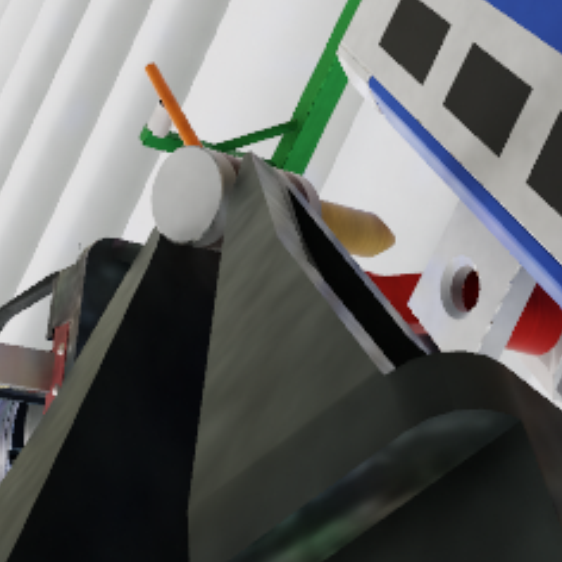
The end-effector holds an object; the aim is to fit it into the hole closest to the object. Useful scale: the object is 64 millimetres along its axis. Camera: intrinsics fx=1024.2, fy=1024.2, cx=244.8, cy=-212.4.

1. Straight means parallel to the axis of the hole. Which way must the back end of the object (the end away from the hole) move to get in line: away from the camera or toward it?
Away from the camera

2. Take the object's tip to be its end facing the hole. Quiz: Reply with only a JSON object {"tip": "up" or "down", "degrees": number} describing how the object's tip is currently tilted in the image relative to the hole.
{"tip": "up", "degrees": 2}

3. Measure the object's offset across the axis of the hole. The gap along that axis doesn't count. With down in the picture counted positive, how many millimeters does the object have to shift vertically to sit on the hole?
5 mm

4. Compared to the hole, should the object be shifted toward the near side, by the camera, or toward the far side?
Toward the near side, 2 mm.
